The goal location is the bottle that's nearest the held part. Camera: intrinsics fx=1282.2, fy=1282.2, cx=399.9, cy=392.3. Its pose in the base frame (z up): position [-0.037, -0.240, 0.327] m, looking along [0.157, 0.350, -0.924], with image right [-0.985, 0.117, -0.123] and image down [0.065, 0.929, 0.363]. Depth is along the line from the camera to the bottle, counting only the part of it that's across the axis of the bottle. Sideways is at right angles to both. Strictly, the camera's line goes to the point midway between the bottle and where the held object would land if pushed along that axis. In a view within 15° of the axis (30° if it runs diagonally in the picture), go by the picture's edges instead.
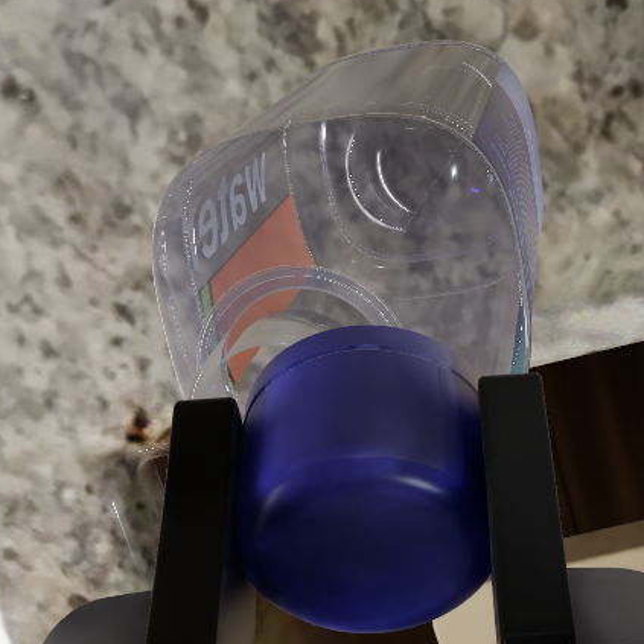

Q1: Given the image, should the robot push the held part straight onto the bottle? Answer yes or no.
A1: No. Swing the held part's back end 15.2° left and 15.0° closer to the camera, pivoting on its leading end. Move the held part 10.7 mm left and 10.8 mm farther from the camera. Then guide it straight on.

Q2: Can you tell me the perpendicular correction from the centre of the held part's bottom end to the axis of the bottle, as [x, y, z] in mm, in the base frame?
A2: [14.7, 3.7, 0.0]

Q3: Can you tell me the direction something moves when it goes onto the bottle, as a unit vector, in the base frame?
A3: [0.00, 0.00, -1.00]

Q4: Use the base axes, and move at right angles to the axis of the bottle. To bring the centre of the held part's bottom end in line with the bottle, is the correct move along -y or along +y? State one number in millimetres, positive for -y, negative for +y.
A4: -3.7

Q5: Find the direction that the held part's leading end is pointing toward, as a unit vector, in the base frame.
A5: [0.10, -0.35, -0.93]

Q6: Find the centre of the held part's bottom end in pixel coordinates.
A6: (368, 420)

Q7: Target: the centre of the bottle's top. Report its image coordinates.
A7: (277, 420)

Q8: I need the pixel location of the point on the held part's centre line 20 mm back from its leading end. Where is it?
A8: (368, 539)

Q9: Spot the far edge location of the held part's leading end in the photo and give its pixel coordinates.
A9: (320, 498)

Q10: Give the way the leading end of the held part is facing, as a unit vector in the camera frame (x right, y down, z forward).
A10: [-0.02, -0.66, 0.75]

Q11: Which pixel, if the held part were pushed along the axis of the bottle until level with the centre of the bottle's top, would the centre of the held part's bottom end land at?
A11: (380, 388)
